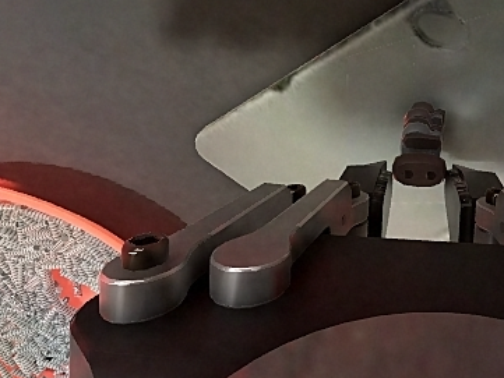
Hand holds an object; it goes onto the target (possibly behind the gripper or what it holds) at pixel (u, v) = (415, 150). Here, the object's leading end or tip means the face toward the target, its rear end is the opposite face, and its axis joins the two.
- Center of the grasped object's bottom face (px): (419, 164)
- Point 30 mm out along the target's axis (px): (413, 195)
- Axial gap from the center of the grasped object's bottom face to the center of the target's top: 9.6 mm
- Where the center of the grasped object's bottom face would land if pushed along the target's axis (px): (420, 151)
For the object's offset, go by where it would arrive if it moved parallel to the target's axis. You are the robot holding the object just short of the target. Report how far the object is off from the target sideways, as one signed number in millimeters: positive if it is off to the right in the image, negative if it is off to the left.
+1.9 mm
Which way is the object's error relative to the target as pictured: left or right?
Right
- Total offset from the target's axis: 1.9 mm
